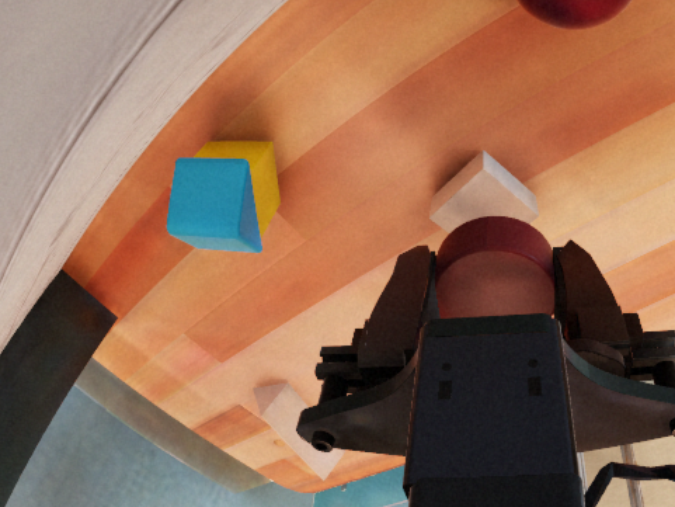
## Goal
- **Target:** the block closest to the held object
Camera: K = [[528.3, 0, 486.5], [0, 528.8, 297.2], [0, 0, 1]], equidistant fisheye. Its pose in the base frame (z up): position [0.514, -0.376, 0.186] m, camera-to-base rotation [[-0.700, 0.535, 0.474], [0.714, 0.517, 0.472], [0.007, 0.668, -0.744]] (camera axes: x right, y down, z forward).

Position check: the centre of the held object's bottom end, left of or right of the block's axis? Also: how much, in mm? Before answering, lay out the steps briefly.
Leading end at x=495, y=266, block at x=483, y=217
Gap along the axis ≈ 25.7 mm
Pushed straight on, it lands at x=494, y=223
Its miss has a component of 9.9 px right
Scale that way ≈ 2.68 px/mm
Offset = 9.9 / 2.68 = 3.7 mm
Answer: Right, 3.7 mm
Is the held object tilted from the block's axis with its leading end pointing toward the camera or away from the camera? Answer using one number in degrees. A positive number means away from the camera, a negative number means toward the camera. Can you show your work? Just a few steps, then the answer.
If it were straight, the held object would be seen about 39° from end-on
It's seen about 36° from end-on
Its rear end leans 39 - 36 = 3° toward the camera, so its leading end points away from the camera
Answer: 3
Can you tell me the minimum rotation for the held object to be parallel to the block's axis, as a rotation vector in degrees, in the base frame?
[-2, 1, 0]
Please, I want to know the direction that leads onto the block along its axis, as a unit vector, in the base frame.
[0.00, 0.00, -1.00]
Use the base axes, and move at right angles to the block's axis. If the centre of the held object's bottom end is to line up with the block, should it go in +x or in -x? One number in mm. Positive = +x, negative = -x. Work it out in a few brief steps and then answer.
Move right ≈ -3.7 mm, along [-0.71, 0.70, 0.00]
Move away from the camera ≈ -2.9 mm, along [0.70, 0.71, 0.00]
x: -3.7 × -0.71 + -2.9 × 0.7 = 0.6 mm
Answer: 0.6
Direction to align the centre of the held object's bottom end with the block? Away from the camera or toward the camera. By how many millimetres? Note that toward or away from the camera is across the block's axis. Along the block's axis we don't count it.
Toward, 2.9 mm
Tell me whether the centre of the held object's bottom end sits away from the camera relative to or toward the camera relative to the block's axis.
Away
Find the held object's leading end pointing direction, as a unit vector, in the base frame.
[0.02, 0.04, -1.00]
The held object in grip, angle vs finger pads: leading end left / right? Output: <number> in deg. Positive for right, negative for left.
0
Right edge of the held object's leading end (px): x=554, y=265
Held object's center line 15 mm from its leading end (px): x=495, y=294
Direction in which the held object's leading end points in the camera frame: [0.00, -0.64, 0.77]
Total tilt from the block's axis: 2°
